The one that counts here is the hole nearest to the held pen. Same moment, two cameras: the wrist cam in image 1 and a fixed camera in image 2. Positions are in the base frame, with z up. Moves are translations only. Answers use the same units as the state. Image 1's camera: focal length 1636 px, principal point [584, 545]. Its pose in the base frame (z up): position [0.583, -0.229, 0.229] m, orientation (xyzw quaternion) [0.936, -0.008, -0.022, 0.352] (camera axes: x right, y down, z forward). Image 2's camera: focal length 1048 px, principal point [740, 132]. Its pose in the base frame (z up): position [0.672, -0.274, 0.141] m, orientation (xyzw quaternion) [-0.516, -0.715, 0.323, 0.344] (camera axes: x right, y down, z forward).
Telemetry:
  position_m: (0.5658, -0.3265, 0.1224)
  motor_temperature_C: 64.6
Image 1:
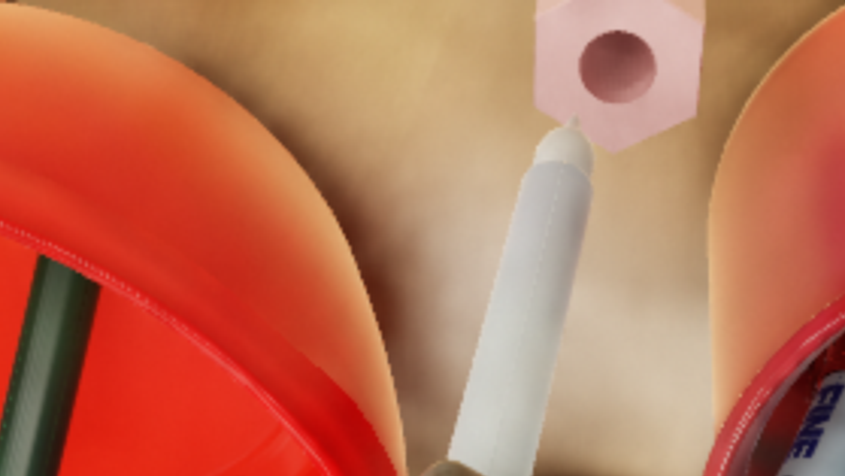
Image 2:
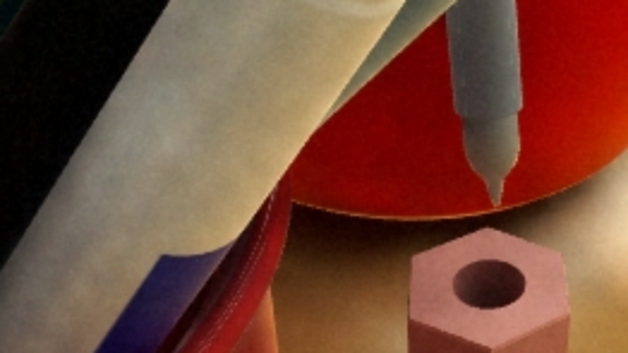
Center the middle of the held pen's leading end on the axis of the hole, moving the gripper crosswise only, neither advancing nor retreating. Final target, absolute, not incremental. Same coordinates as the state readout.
(0.5704, -0.3251, 0.1224)
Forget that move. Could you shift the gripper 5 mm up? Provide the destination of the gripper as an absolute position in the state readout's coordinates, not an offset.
(0.5658, -0.3265, 0.1274)
